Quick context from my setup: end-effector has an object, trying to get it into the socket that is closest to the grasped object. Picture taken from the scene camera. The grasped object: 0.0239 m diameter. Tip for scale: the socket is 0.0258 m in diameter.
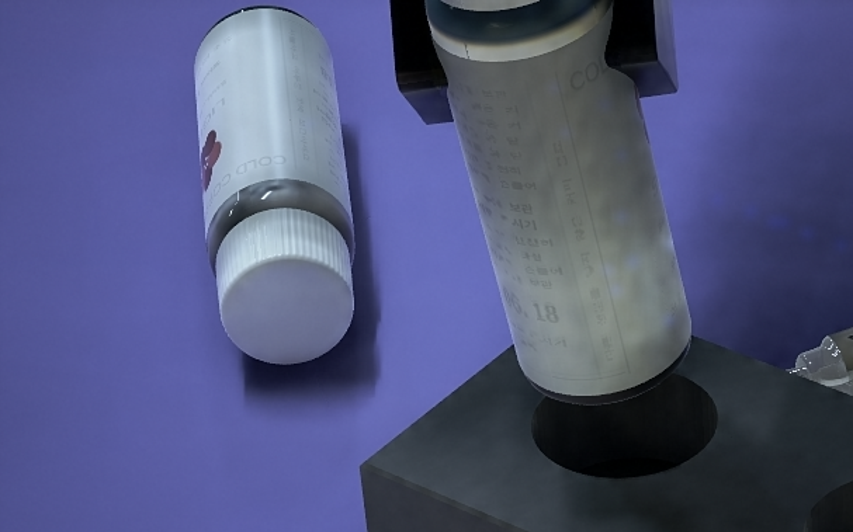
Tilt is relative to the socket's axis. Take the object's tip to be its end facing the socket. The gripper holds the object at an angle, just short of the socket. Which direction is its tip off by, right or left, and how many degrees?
Right, 8 degrees
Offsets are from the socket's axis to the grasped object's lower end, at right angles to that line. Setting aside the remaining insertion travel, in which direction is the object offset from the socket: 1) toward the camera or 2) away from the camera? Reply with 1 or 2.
1
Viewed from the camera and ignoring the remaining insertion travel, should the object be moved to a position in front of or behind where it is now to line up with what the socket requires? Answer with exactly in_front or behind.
behind
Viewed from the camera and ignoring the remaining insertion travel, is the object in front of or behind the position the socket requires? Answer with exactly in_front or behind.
in_front
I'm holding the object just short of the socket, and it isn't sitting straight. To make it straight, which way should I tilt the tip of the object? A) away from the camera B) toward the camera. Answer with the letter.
B
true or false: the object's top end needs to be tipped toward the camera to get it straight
false
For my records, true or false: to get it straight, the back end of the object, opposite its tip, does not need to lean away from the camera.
False
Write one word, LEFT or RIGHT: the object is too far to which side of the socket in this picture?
LEFT
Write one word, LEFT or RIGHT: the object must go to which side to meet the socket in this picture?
RIGHT
